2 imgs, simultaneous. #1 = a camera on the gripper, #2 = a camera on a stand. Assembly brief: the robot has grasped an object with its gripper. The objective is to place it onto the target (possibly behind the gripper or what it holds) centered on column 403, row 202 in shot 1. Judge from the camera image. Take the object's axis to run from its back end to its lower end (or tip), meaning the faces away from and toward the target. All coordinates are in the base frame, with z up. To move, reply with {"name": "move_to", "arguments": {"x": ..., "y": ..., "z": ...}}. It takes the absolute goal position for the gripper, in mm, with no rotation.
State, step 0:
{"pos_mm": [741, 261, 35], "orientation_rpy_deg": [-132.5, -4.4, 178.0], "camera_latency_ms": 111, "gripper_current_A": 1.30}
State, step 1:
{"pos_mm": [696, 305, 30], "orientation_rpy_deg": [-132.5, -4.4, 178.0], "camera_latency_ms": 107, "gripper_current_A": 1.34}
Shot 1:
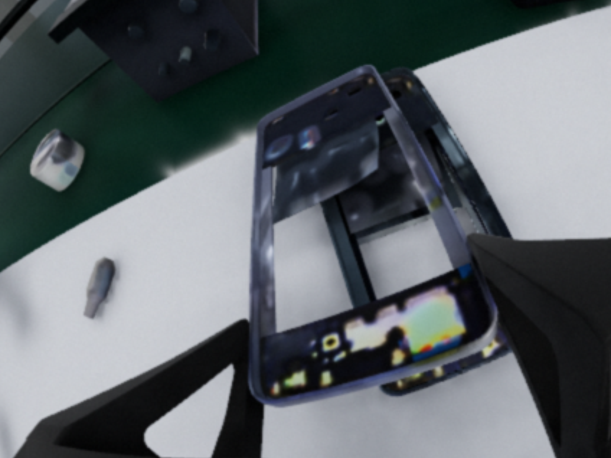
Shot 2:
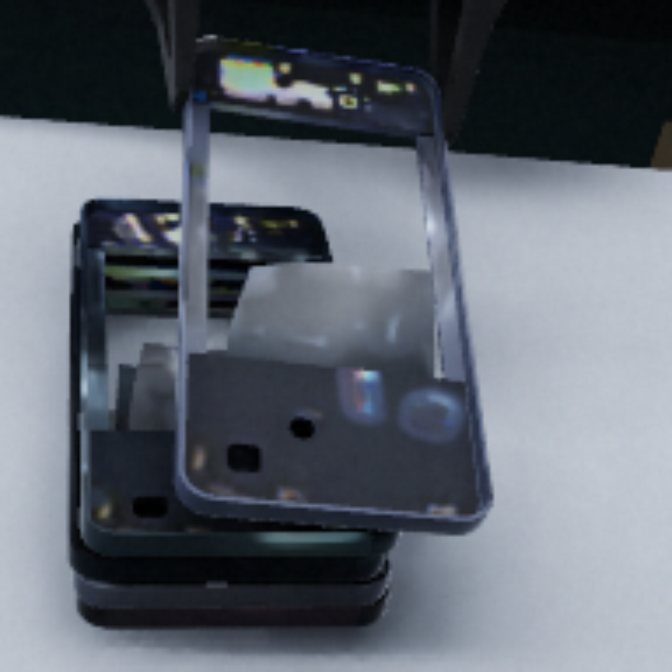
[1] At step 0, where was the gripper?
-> [741, 261, 35]
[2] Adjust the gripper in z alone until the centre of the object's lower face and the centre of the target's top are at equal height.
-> {"name": "move_to", "arguments": {"x": 696, "y": 305, "z": 2}}
